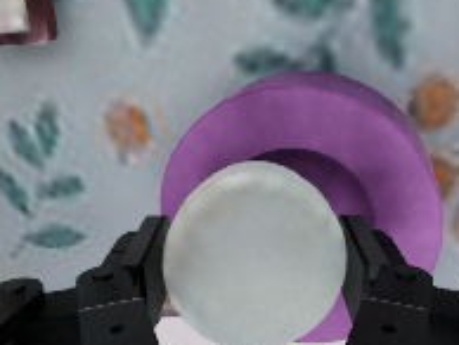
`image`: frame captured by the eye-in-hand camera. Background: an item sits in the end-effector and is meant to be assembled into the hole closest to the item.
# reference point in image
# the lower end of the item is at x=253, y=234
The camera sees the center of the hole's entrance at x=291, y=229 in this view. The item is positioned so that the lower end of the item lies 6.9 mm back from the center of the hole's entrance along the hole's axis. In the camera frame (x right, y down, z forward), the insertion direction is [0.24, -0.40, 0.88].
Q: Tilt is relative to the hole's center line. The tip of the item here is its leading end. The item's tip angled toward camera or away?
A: away
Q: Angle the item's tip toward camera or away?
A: toward
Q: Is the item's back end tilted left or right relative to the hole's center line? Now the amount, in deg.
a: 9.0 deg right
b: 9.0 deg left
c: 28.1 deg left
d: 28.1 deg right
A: a
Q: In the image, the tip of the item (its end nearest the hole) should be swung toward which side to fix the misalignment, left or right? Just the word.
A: right
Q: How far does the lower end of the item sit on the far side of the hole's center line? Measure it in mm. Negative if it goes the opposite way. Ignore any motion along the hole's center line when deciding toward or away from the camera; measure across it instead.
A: 4
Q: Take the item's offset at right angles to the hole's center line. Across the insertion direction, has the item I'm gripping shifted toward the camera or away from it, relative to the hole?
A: It has shifted away from the camera.
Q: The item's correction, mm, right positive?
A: 12 mm
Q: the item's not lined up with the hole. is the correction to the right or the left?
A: to the right
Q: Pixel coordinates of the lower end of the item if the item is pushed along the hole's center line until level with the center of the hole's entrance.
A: x=257, y=225
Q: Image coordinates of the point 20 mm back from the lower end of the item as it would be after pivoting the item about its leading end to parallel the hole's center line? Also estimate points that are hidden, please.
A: x=238, y=262
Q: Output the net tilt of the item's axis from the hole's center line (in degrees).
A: 14.8
